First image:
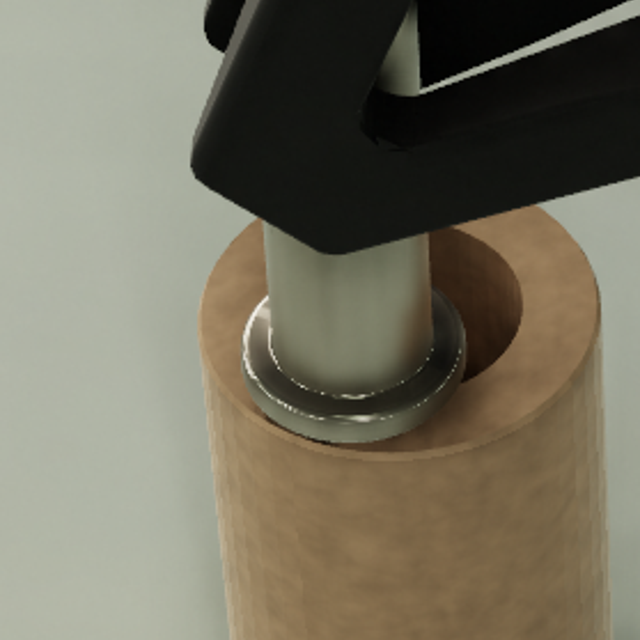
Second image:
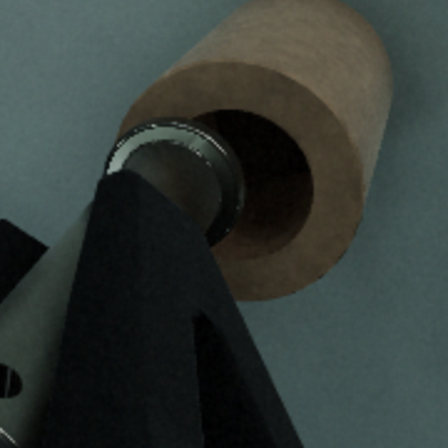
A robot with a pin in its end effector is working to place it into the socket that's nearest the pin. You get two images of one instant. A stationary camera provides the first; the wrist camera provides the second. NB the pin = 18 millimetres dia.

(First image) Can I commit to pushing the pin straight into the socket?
Not yet. Shift the pin 3.9 mm to the right and 6.3 mm away from the viewer. Then slide it straight in.
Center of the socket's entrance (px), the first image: (398, 308)
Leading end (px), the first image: (354, 364)
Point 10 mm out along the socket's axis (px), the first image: (391, 219)
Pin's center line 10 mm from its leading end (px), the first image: (348, 276)
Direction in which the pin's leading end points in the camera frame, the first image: [0.06, 0.69, 0.72]
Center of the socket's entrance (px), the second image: (233, 186)
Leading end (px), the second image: (176, 182)
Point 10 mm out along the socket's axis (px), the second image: (215, 216)
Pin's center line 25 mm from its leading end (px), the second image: (114, 267)
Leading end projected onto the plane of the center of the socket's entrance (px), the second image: (176, 181)
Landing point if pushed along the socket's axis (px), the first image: (354, 367)

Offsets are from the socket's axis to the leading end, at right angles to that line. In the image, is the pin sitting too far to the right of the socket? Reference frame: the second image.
No
